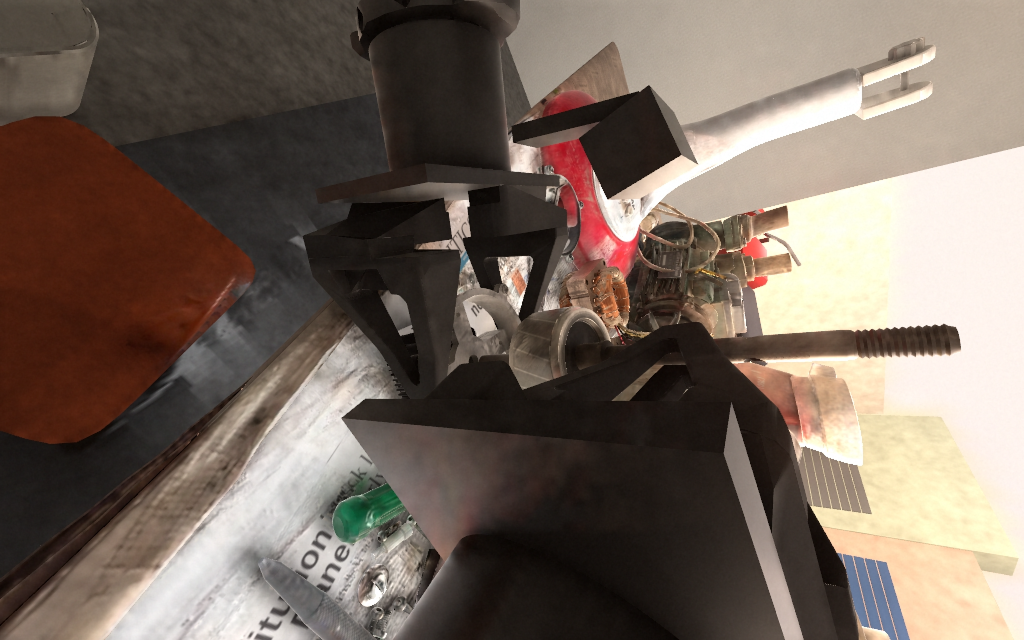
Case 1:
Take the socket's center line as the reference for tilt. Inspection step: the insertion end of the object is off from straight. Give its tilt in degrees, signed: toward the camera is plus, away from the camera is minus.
-9°
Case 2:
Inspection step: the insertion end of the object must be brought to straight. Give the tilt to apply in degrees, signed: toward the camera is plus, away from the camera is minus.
9°
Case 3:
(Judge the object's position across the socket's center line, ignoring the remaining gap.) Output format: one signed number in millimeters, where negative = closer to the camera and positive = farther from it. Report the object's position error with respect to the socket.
4
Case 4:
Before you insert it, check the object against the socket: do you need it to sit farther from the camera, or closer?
Closer
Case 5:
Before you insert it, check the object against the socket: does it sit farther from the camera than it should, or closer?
Farther
